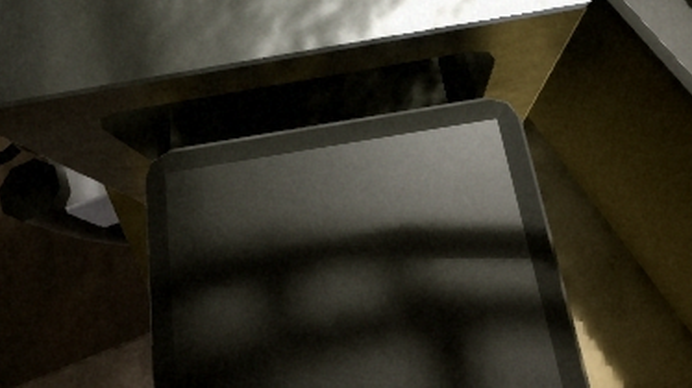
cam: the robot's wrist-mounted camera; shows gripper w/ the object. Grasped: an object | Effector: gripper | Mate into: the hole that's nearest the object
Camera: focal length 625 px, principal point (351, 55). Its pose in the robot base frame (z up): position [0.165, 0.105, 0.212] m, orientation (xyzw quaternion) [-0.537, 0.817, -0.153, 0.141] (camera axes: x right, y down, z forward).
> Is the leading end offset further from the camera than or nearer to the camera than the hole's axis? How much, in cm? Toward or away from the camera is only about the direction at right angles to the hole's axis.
0.08 cm nearer

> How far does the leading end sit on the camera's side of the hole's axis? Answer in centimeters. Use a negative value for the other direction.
0.08

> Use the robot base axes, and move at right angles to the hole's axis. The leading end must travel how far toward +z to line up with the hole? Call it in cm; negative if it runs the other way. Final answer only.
-0.05

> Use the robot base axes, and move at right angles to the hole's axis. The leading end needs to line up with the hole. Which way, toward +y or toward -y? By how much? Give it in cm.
0.44 cm +y

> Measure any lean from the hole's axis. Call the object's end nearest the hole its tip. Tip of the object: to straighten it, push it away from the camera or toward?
Away

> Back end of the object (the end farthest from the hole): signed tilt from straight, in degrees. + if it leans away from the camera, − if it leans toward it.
4°

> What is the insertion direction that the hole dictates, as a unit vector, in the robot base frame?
[0.97, -0.24, 0.00]

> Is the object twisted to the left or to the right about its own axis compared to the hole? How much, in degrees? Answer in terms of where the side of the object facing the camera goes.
1° right

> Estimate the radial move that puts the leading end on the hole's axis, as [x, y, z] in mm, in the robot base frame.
[1.1, 4.4, -0.5]

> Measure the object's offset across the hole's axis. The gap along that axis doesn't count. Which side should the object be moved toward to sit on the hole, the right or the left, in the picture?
left

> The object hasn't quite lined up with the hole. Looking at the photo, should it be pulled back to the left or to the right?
It should be pulled back to the left.

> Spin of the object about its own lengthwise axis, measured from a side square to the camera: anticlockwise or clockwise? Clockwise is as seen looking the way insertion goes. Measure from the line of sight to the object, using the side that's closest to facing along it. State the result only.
Anticlockwise
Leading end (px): (334, 138)
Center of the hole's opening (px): (308, 118)
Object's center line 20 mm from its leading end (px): (350, 246)
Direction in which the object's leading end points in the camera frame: [-0.15, -0.93, 0.35]
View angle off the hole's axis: 71°
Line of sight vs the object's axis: 77°
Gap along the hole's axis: 0.50 cm
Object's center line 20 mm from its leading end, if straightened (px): (350, 245)
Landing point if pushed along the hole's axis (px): (331, 113)
